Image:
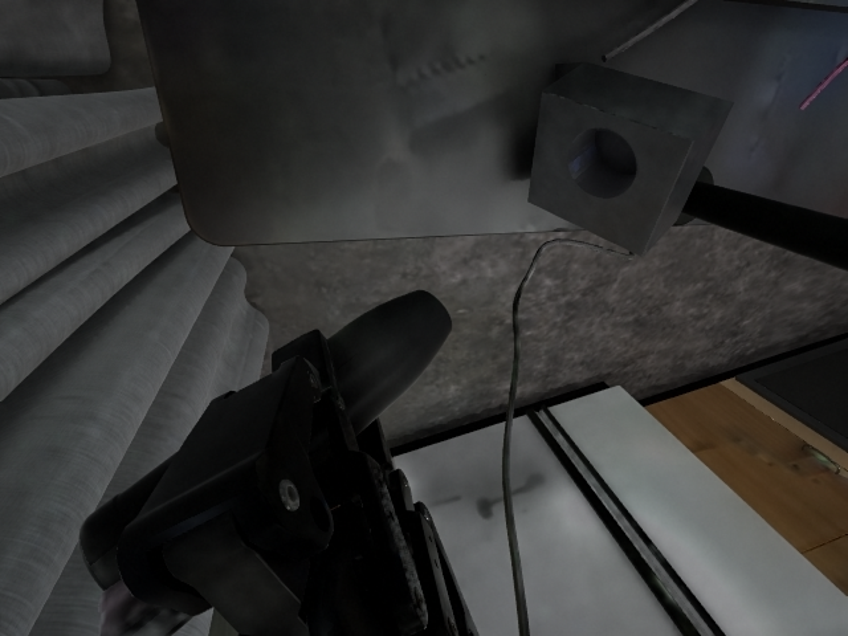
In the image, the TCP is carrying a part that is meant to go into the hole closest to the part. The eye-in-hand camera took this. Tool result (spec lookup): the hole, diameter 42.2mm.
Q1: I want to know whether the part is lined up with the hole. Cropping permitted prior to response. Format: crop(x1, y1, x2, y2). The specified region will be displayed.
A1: crop(320, 80, 780, 540)
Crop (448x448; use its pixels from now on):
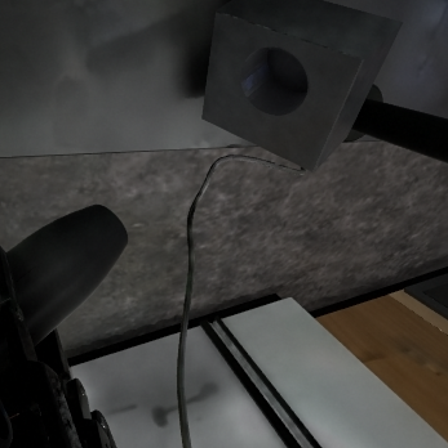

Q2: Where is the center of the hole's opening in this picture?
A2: (272, 82)

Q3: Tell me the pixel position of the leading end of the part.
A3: (111, 224)

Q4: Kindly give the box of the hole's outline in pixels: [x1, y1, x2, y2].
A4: [240, 47, 307, 115]

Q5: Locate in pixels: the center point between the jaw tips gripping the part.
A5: (5, 290)

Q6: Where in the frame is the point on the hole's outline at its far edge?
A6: (249, 102)

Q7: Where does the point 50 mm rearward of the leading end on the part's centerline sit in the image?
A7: (30, 290)

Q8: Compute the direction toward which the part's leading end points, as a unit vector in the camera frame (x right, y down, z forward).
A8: [0.71, -0.59, 0.39]

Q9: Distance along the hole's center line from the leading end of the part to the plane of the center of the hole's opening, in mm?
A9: 134.8 mm

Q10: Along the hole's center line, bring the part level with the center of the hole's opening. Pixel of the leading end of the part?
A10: (265, 92)

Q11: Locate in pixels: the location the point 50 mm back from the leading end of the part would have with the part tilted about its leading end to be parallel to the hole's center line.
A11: (31, 291)

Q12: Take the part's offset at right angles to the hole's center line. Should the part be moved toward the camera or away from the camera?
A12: toward the camera

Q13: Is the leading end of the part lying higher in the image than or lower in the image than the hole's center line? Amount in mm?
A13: Lower, 1.8 mm
